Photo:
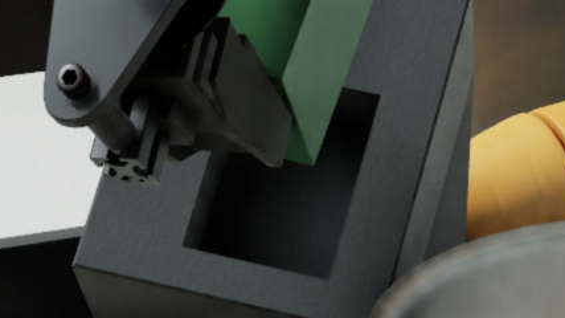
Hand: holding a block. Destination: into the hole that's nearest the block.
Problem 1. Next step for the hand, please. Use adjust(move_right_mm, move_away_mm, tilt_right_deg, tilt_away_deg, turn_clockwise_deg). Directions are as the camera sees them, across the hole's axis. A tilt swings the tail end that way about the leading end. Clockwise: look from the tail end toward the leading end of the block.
adjust(-3.7, -10.4, 5, -2, -3)

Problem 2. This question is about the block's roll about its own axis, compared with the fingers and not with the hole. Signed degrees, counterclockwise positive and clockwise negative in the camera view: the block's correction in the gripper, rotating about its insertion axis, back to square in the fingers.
7°

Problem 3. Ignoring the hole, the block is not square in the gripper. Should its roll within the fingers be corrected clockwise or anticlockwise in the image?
Anticlockwise

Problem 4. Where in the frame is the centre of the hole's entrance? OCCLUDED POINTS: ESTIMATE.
(281, 170)

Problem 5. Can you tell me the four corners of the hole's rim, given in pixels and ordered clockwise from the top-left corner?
(237, 64), (380, 95), (328, 280), (181, 246)

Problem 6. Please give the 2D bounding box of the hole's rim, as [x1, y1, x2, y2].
[181, 64, 380, 280]

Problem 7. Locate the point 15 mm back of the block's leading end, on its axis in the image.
(268, 32)

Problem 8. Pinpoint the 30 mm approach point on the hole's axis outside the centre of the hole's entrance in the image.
(269, 108)

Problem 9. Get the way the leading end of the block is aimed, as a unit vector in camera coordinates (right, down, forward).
[0.19, 0.39, 0.90]

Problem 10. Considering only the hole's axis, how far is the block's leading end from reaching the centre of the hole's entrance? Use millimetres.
25.3 mm

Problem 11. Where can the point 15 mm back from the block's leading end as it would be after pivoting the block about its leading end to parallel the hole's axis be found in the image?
(275, 34)

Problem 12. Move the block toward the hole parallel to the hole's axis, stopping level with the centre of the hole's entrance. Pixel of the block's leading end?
(291, 121)

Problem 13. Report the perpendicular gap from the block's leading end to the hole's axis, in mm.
11.0
